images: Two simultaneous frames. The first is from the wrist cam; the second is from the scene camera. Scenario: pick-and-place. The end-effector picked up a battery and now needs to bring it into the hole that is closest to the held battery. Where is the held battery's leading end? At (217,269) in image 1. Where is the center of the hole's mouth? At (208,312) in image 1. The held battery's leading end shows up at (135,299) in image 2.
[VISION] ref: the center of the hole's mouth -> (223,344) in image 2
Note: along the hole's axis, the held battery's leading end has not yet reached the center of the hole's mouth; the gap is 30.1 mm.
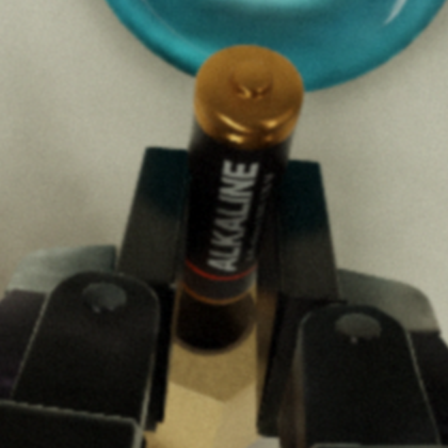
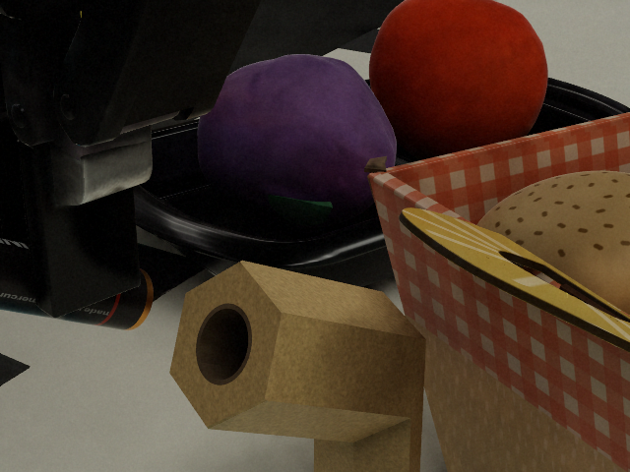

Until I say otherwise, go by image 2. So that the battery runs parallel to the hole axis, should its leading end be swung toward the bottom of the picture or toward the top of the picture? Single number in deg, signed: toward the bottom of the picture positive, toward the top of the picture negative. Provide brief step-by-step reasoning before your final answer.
Leading end at (135,299)
30 mm back along its center line: (20,277)
If it were straight, that would be at (20,279)
The difference has a component of 1.5 px toward the top of the picture
At about 4.87 px/mm, that's 1.5 / 4.87 = 0.3 mm
Its rear end leans asin(0.3 / 30) = 1° that way, so its leading end points toward the bottom of the picture
So: -1
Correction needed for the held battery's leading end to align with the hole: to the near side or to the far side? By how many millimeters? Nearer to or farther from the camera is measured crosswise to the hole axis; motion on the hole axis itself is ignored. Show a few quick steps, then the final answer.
Image 2: leading end at (135,299), hole at (223,344)
Image 1: leading end at (217,269), hole at (208,312)
Let g be the gap along the axis, d the offset away from image 2's camera, and s the offset downward in image 2
s ≈ -6.7 mm
In image 2 it looks 20.9 mm out along the axis: 0.74 g + 0.67 d + 0.01 s = 20.9
In image 1 it looks 0.2 mm across the axis (right is positive): 0.95 d - 0.32 s = 0.2
Solving: g = 30.2 mm, d = -2.0 mm
So: Far side, 2.0 mm
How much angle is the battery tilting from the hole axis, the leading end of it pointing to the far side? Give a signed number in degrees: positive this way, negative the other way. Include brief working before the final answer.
If it were straight, the battery would be seen about 52° from end-on
It's seen about 52° from end-on
Its rear end leans 52 - 52 = 0°
So: 0
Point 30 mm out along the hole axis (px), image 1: (221,235)
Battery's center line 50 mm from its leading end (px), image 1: (251,75)
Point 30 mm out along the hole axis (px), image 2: (124,328)
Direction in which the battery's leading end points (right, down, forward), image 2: [0.68, 0.19, 0.71]
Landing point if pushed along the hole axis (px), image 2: (233,317)
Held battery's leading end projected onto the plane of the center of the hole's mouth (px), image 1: (204,342)
